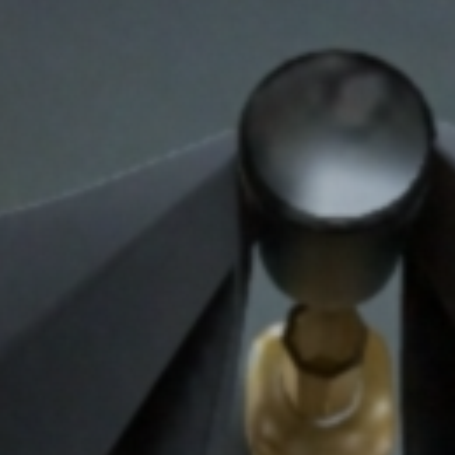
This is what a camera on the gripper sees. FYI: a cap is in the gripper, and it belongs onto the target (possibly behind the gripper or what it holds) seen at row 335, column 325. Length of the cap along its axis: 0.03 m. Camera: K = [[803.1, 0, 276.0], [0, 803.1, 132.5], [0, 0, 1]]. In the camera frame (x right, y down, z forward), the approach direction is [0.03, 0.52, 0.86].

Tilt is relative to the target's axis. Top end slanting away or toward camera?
toward
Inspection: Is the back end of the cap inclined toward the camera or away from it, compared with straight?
The back end is inclined 7.1° toward the camera.
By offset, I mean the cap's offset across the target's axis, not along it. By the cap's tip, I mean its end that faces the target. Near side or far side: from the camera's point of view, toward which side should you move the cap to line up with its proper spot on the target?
Near side
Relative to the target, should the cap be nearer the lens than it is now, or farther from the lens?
Nearer
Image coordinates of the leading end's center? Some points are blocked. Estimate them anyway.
(329, 241)
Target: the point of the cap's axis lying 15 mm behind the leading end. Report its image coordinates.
(332, 195)
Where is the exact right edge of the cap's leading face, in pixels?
(401, 247)
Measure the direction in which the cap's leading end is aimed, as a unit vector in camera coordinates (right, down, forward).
[0.04, 0.41, 0.91]
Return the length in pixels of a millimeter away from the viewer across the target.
7.3
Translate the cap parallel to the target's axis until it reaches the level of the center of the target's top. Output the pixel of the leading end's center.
(324, 311)
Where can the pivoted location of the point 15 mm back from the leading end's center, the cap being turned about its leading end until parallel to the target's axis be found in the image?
(333, 177)
